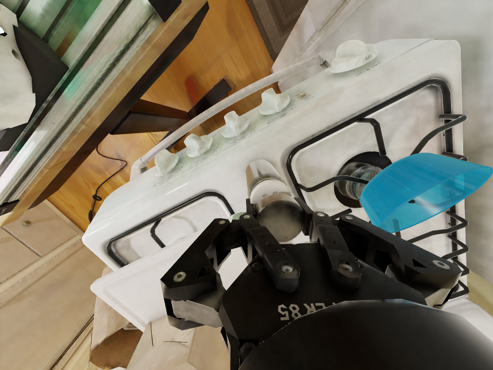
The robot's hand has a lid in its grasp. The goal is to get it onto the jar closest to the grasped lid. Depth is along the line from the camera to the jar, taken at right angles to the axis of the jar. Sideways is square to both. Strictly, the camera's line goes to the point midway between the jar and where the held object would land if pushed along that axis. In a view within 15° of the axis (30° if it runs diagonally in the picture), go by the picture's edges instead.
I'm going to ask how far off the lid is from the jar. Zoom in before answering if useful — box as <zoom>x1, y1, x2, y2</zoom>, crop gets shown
<zoom>200, 160, 310, 270</zoom>
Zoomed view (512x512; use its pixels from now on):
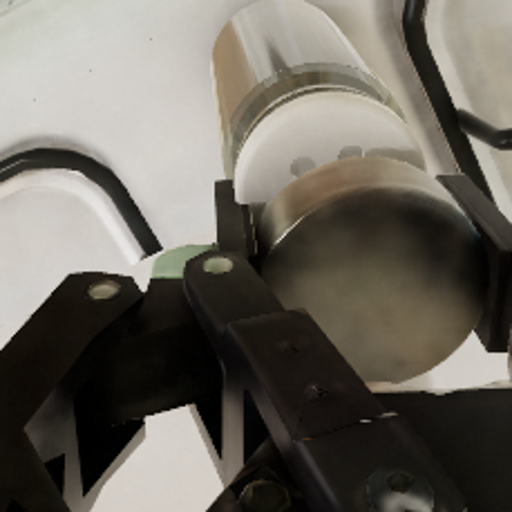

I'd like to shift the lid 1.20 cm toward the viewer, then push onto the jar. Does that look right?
Yes. It's already straight, so go ahead.

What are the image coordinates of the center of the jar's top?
(332, 192)

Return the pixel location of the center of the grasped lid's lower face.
(357, 254)

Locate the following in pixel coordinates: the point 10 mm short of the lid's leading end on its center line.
(368, 282)

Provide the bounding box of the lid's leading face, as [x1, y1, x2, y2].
[249, 155, 464, 344]

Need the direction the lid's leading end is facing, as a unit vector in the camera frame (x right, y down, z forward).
[-0.05, -0.35, 0.94]

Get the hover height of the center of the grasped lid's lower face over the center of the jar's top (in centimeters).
0.57

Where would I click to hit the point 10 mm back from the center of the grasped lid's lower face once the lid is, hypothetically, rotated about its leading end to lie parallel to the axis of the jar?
(368, 282)

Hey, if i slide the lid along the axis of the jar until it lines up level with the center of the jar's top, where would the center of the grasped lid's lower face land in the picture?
(351, 240)

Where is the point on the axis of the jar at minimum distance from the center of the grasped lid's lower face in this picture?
(338, 205)
